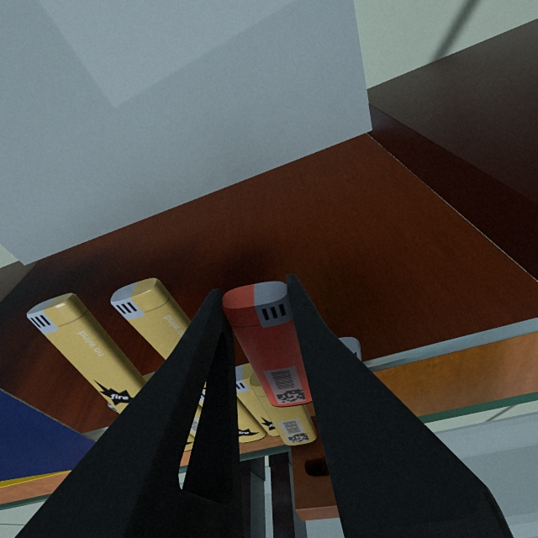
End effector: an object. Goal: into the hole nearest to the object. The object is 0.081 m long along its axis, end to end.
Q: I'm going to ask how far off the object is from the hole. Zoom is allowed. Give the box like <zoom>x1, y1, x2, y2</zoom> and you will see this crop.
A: <zoom>140, 200, 460, 520</zoom>
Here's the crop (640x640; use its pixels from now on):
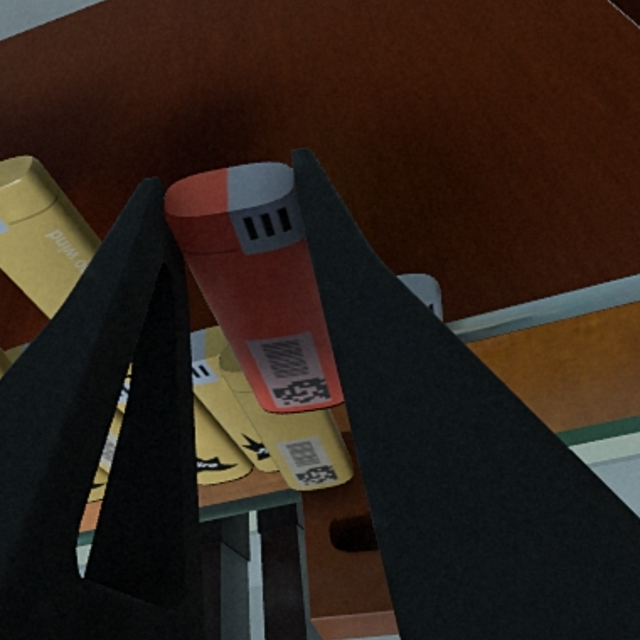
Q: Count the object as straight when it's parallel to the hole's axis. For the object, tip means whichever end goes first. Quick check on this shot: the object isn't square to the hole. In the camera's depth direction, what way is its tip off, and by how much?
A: Away from the camera, 4°
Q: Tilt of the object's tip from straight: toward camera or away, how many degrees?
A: Away, 4°
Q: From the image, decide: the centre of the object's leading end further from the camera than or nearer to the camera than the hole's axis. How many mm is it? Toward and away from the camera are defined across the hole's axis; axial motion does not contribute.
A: 6.3 mm further
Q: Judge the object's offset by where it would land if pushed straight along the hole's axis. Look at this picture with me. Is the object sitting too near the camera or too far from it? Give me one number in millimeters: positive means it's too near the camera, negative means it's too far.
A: -6.3 mm
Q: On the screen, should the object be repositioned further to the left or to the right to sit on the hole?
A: It should be repositioned further to the right.
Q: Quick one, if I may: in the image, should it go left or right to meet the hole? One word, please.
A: right
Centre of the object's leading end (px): (305,391)
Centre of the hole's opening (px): (367,530)
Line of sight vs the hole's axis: 19°
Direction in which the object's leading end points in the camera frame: [0.22, 0.72, 0.66]
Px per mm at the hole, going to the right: 3.0
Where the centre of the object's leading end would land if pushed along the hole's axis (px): (352,513)
